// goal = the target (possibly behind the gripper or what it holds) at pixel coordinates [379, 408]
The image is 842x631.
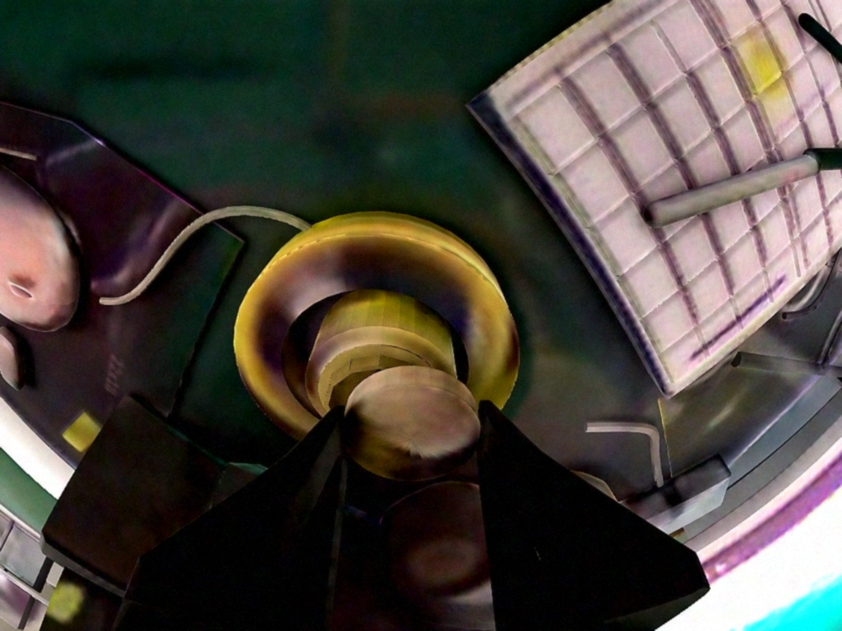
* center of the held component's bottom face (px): (411,419)
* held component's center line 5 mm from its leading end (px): (411,430)
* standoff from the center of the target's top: 3.9 mm
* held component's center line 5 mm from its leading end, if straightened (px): (411,431)
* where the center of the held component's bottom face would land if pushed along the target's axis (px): (411,409)
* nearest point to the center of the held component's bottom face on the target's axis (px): (378,417)

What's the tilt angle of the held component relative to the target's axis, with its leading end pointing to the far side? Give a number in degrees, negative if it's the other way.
+3
